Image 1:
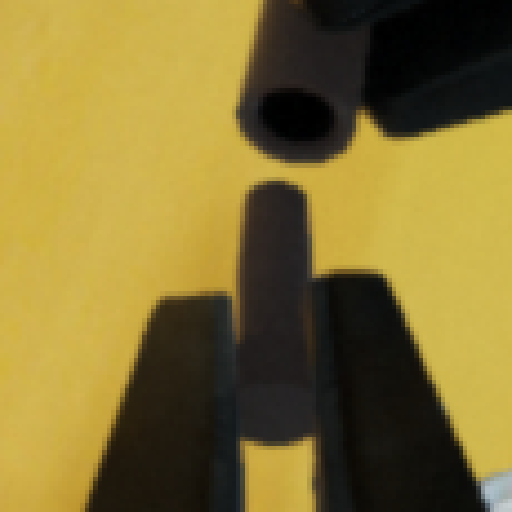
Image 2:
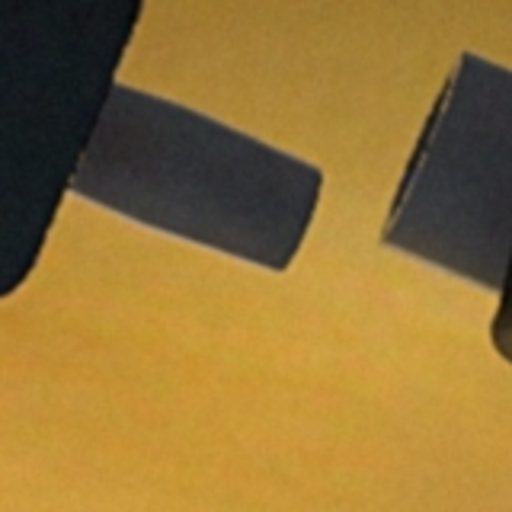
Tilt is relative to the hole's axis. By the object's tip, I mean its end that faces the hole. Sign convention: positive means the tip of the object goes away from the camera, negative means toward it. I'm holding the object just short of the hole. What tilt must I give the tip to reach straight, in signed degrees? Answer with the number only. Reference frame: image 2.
-9
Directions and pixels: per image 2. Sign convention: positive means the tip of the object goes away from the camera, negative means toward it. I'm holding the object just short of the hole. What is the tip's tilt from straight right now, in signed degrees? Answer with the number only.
9
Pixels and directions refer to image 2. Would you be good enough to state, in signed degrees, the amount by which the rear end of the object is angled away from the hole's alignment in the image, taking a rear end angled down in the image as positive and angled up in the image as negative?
+2°
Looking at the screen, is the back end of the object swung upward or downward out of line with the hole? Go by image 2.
downward
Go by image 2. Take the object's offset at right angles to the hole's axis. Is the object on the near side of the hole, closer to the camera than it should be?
No
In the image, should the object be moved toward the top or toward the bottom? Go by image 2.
Top
